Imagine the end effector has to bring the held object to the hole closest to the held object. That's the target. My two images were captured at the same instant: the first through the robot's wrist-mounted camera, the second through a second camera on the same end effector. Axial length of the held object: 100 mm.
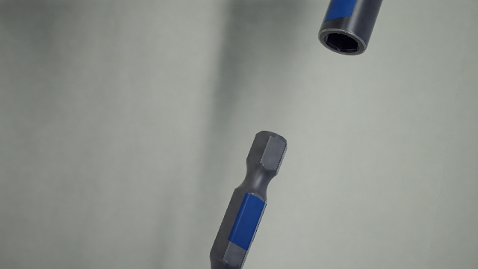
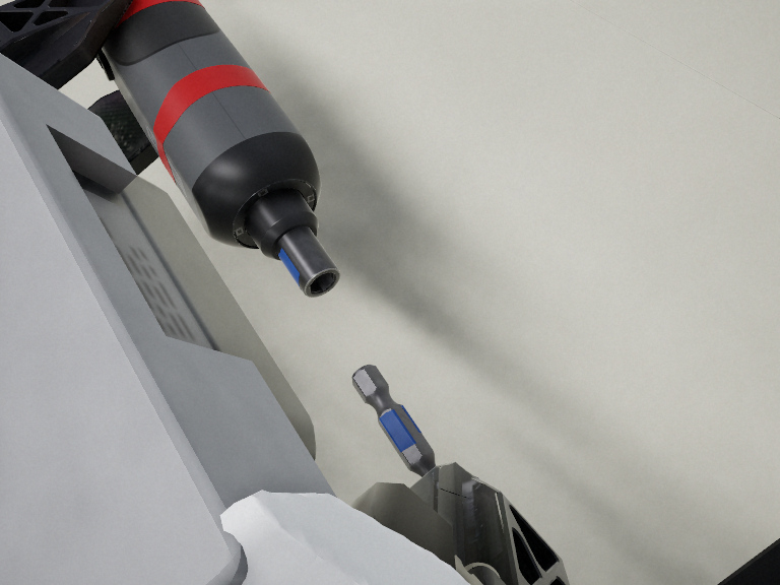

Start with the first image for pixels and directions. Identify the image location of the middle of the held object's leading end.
(273, 135)
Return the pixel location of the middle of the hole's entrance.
(341, 43)
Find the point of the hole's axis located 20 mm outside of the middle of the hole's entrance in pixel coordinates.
(310, 132)
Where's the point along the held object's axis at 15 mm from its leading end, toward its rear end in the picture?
(246, 207)
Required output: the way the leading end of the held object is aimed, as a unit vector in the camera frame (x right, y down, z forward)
[0.36, -0.91, 0.22]
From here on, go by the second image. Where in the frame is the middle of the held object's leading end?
(361, 371)
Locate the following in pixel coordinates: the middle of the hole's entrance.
(322, 283)
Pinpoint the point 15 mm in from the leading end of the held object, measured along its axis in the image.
(395, 422)
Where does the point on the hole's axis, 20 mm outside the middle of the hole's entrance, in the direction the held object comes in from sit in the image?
(365, 345)
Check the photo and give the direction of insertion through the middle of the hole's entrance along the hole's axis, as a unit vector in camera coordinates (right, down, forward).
[-0.53, -0.72, 0.45]
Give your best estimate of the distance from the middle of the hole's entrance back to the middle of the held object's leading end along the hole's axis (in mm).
22.7
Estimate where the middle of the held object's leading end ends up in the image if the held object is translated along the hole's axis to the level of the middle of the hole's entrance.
(314, 301)
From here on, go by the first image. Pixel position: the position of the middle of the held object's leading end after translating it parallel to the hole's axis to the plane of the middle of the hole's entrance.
(310, 36)
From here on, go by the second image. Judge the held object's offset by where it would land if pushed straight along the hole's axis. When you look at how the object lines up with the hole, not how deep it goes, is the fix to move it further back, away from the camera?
No
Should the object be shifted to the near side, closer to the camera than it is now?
Yes
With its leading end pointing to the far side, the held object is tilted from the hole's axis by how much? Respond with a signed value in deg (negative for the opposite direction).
-1
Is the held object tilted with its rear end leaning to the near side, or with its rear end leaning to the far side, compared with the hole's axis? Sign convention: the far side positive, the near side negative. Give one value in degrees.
+1
